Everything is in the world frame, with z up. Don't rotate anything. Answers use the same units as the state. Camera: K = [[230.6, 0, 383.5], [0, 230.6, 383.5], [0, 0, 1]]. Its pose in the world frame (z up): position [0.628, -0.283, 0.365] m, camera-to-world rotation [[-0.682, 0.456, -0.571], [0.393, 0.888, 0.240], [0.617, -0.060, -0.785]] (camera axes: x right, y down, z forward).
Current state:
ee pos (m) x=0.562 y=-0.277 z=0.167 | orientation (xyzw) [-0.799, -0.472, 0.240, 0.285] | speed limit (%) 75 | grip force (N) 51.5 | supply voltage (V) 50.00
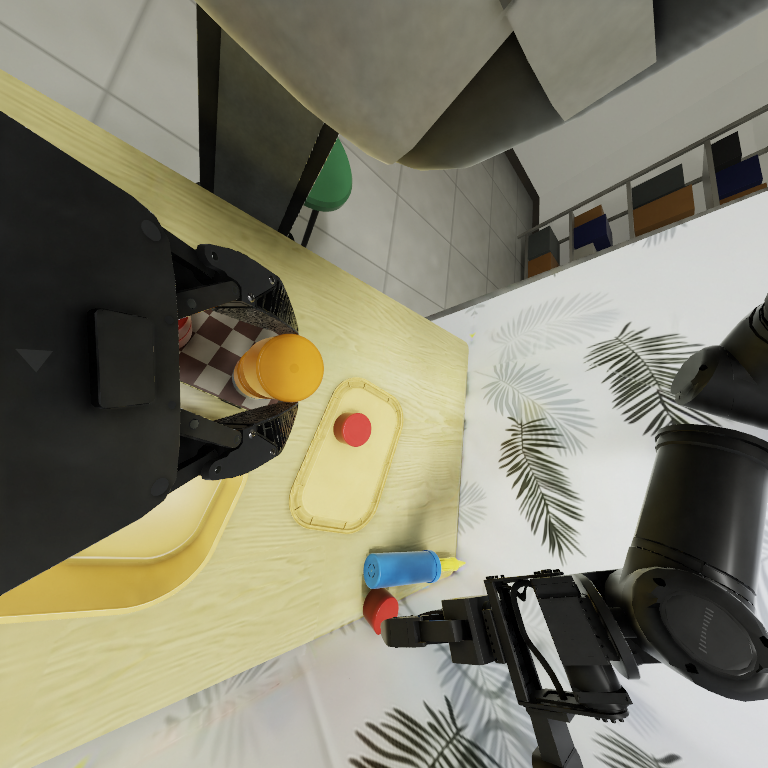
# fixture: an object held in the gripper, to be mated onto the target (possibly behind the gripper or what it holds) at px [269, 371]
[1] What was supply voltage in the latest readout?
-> 50.00 V
